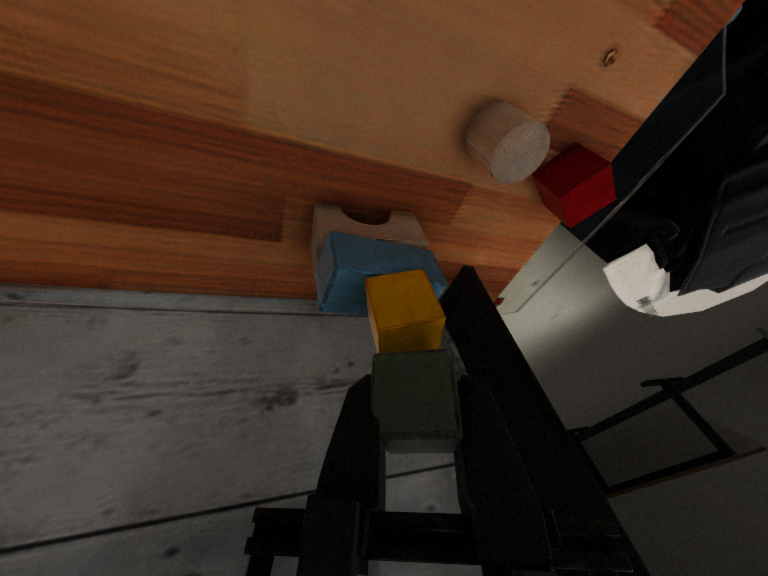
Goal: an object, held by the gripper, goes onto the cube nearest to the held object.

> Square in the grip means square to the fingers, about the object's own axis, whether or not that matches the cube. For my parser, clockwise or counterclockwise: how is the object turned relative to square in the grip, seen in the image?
counterclockwise
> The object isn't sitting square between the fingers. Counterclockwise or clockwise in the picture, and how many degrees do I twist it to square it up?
Clockwise, 8°
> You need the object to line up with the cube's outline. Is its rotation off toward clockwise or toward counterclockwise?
It's off toward counterclockwise.
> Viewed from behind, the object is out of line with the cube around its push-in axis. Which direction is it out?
Counterclockwise
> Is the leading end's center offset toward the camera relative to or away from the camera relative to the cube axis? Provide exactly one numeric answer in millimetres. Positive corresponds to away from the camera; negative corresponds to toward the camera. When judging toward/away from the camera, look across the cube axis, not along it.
-2
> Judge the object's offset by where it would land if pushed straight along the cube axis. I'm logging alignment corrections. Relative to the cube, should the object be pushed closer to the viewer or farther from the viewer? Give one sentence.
It should be pushed farther from the viewer.
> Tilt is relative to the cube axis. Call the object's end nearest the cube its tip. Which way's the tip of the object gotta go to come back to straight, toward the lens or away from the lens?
Away
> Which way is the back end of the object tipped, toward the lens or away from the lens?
Away from the lens
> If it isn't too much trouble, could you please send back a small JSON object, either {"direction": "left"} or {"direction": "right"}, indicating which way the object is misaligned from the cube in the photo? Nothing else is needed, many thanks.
{"direction": "left"}
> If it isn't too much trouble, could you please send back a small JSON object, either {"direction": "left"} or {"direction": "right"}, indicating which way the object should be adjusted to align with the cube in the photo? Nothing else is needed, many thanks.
{"direction": "right"}
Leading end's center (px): (416, 365)
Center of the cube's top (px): (411, 343)
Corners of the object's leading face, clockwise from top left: (371, 352), (452, 346), (455, 377), (388, 381)
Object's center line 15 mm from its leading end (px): (418, 405)
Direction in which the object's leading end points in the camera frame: [0.03, -0.80, 0.60]
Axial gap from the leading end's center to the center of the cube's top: 11 mm
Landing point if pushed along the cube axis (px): (408, 342)
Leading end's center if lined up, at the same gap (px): (419, 367)
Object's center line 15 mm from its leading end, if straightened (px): (428, 402)
